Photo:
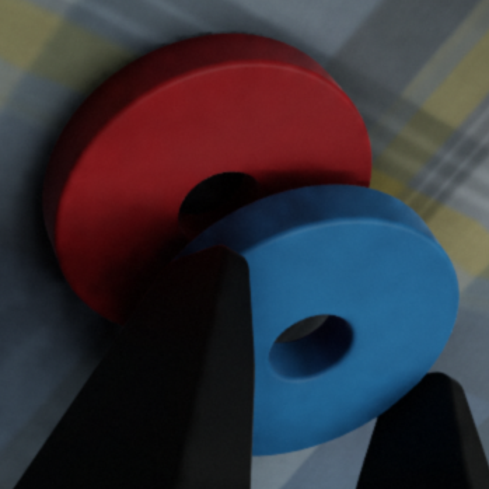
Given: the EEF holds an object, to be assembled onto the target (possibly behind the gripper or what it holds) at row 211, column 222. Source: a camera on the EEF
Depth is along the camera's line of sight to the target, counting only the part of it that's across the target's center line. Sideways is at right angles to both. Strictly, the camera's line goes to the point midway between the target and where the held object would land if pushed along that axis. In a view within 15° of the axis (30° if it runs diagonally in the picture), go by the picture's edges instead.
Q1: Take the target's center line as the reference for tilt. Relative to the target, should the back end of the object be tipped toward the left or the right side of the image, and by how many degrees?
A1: Toward the right side, 3 degrees
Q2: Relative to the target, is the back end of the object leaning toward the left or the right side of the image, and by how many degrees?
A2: Toward the left side, 3 degrees
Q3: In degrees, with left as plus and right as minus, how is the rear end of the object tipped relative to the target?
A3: +3°
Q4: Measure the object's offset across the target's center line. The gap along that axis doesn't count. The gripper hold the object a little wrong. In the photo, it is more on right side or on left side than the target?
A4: Right side
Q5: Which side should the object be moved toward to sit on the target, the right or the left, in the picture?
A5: left
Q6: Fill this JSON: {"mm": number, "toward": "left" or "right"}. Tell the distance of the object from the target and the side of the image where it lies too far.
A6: {"mm": 1, "toward": "right"}
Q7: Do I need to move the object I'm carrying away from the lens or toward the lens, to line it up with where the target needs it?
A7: I need to move it toward the lens.
